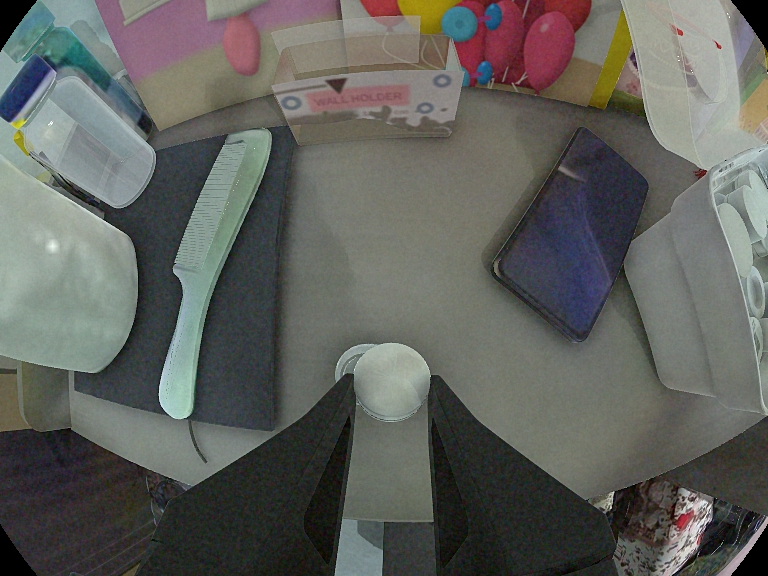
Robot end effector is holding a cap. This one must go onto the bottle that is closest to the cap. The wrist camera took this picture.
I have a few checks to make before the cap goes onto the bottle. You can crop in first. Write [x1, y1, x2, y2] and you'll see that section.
[270, 290, 450, 470]
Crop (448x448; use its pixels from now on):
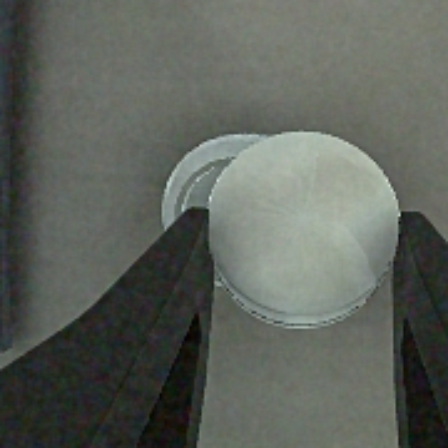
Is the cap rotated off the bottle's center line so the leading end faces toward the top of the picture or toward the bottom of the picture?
Down
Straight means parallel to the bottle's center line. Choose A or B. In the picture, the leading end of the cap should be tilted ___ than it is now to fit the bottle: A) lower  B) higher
B
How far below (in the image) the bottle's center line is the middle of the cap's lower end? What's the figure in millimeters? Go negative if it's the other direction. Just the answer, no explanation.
+1.7
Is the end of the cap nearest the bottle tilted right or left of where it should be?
left
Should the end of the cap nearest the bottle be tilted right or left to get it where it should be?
right
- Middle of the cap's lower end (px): (300, 239)
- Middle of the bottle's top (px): (234, 218)
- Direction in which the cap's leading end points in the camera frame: [-0.01, 0.52, 0.85]
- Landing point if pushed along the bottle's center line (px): (303, 228)
